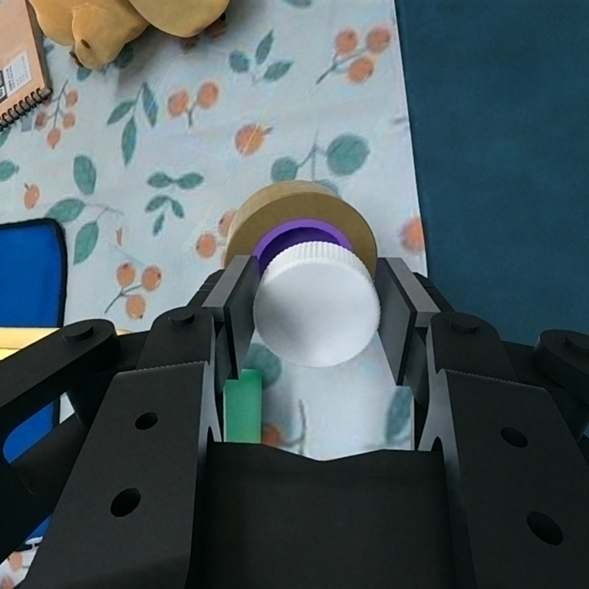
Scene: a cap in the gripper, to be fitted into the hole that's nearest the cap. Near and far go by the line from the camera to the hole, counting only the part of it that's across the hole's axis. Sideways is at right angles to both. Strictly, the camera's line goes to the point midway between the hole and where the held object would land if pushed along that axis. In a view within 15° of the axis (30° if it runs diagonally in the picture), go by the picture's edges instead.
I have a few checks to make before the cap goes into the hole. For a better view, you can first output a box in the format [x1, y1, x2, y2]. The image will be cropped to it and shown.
[210, 180, 410, 380]
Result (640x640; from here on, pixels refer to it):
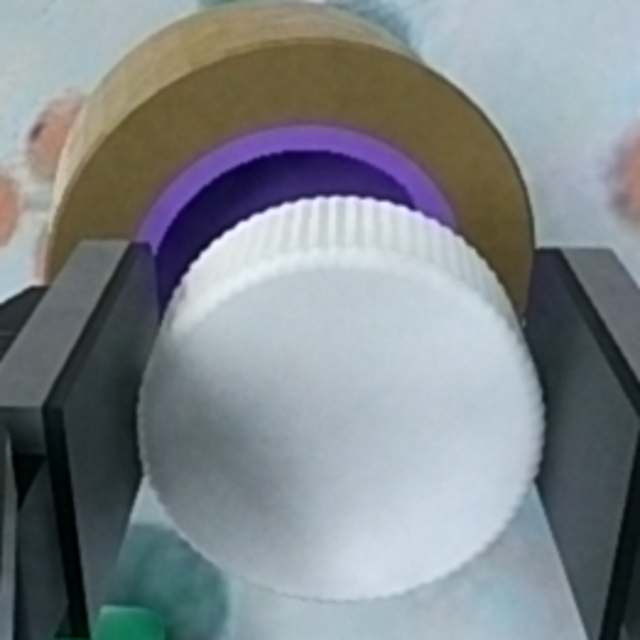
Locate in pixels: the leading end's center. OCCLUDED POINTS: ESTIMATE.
[337, 371]
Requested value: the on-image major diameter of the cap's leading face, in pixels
362 px
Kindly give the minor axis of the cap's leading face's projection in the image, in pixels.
324 px
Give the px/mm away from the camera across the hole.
6.4
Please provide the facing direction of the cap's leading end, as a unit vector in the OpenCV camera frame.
[0.06, -0.44, 0.90]
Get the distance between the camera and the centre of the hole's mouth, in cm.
13.8 cm
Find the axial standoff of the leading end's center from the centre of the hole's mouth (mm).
27.9 mm
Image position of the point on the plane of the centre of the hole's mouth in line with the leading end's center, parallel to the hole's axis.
[296, 271]
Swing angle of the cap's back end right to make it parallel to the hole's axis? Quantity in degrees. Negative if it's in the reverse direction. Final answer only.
+10
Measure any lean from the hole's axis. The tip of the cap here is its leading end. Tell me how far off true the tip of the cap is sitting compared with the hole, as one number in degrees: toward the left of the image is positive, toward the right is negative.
-10°
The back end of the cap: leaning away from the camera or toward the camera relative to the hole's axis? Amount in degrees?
Toward, 7 deg
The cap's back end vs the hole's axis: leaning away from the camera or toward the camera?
Toward
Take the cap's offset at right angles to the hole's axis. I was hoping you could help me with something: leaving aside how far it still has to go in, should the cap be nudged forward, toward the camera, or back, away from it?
back
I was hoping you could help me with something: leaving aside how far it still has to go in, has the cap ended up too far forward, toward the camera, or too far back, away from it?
forward
